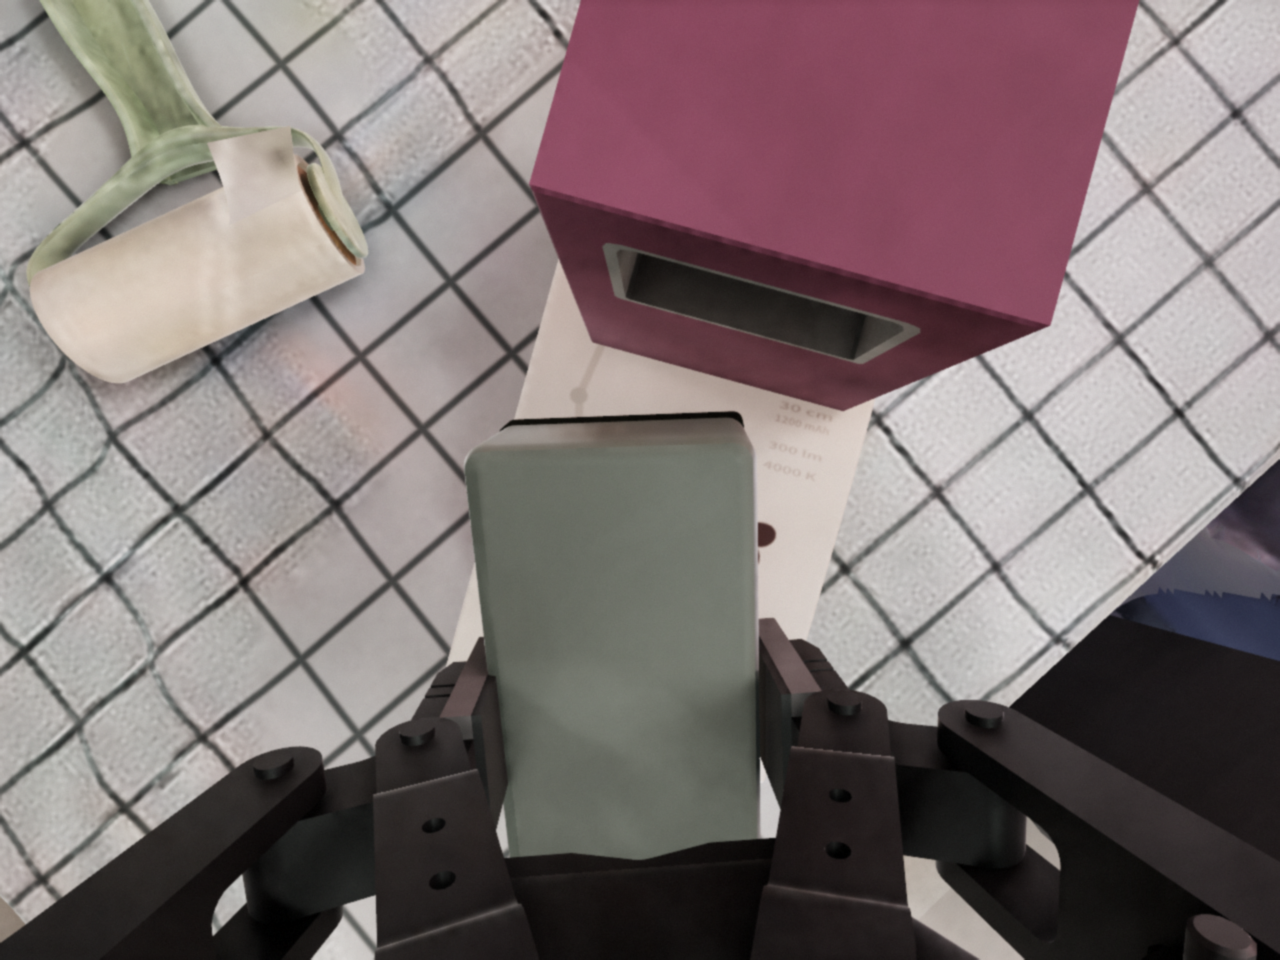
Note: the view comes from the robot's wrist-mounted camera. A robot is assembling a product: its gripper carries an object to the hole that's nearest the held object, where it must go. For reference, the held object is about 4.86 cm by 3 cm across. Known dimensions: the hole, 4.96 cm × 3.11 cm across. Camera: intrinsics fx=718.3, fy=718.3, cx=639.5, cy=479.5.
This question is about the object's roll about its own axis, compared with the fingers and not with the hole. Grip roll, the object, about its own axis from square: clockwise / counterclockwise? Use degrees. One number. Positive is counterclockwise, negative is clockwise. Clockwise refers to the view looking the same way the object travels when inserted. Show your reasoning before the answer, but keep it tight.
Across its leading end, its midline runs from (487, 430) to (745, 420)
Square in the fingers, that would run from (483, 433) to (743, 418)
So it's rolled about 7° counterclockwise
=> 7
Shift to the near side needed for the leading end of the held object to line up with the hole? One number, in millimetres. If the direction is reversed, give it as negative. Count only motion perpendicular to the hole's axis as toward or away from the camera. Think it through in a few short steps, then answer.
Leading end at (614, 425), hole at (749, 310)
Gap along the axis ≈ 27.4 mm
Pushed straight in, it lands at (655, 279)
Its miss has a component of 5.2 px to the near side
Scale that way ≈ 1.55 px/mm
Offset = 5.2 / 1.55 = 3.4 mm
=> -3.4
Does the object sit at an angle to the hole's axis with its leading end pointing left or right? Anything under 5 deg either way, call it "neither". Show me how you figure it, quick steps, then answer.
Leading end at (614, 425)
50 mm back along its center line: (629, 674)
If it were straight, that would be at (539, 694)
The difference has a component of 81.0 px right
At about 5.31 px/mm, that's 81.0 / 5.31 = 15.3 mm
Its rear end leans asin(15.3 / 50) = 18° that way, so its leading end points left
=> left
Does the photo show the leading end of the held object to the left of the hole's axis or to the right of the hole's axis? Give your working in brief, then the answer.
Leading end at (614, 425), hole at (749, 310)
Gap along the axis ≈ 27.4 mm
Pushed straight in, it lands at (655, 279)
Its miss has a component of 98.6 px left
Scale that way ≈ 5.49 px/mm
Offset = 98.6 / 5.49 = 18.0 mm
=> left
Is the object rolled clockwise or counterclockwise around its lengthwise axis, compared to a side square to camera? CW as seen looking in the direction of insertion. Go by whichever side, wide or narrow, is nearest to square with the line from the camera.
counterclockwise
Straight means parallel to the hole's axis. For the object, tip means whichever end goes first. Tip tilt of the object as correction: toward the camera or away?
As correction, the tip should be tilted 17° away from the camera.
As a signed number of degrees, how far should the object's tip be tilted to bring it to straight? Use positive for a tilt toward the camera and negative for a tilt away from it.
-17°
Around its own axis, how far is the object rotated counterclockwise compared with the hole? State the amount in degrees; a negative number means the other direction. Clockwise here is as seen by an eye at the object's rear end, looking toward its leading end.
2
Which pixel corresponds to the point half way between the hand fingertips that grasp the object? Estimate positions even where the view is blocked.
(631, 679)
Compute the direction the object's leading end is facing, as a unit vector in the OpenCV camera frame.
[-0.05, -0.97, -0.26]
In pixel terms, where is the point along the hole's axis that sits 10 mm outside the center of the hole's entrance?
(734, 362)
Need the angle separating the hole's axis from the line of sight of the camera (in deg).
74 deg
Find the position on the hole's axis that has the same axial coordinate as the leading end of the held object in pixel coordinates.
(709, 453)
